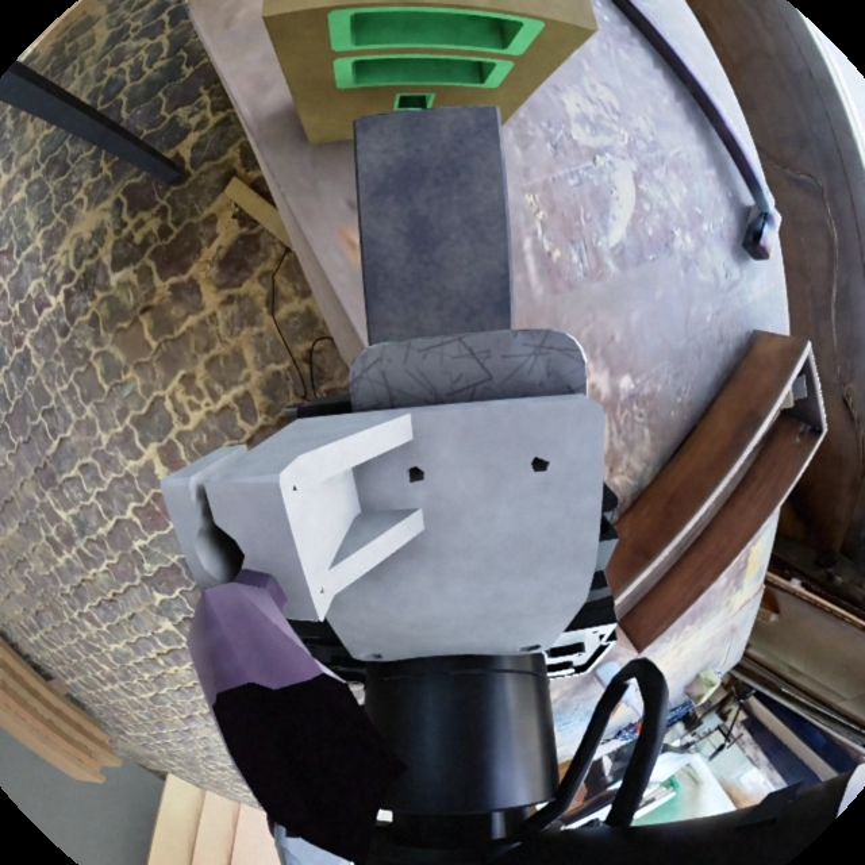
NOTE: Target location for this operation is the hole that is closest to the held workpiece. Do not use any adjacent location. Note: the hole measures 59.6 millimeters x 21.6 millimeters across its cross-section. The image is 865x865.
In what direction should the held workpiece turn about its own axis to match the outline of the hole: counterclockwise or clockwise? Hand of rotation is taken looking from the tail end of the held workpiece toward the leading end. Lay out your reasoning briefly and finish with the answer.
Across its leading end, its midline runs from [358, 125] to [497, 113]
Matched to the hole, that would run from [355, 119] to [494, 120]
So it's rolled about 14° counterclockwise
So: clockwise

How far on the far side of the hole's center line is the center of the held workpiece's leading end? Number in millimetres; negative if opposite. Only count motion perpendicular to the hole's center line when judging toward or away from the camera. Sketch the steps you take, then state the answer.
Leading end at [427, 116], hole at [422, 70]
Gap along the axis ≈ 25.2 mm
Pushed straight in, it lands at [422, 70]
Its miss has a component of 0.2 px farther from the camera
Scale that way ≈ 1.1 px/mm
Offset = 0.2 / 1.1 = 0.2 mm
So: 0.2

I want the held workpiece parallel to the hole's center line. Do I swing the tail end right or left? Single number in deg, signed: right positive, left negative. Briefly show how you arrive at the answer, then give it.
Leading end at [427, 116]
50 mm back along its center line: [434, 225]
If it were straight, that would be at [436, 225]
The difference has a component of 1.6 px left
At about 2.51 px/mm, that's 1.6 / 2.51 = 0.6 mm
Its tail end leans asin(0.6 / 50) = 1° that way, so its leading end points right
So: 1

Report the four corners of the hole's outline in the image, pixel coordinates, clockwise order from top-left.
[351, 60], [497, 62], [483, 84], [352, 84]

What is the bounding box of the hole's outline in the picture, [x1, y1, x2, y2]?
[351, 60, 497, 84]

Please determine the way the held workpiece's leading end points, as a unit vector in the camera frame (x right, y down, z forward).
[-0.06, -0.93, -0.36]

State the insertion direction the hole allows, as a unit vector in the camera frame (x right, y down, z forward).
[-0.08, -0.93, -0.36]

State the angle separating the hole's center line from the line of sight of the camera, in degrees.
57
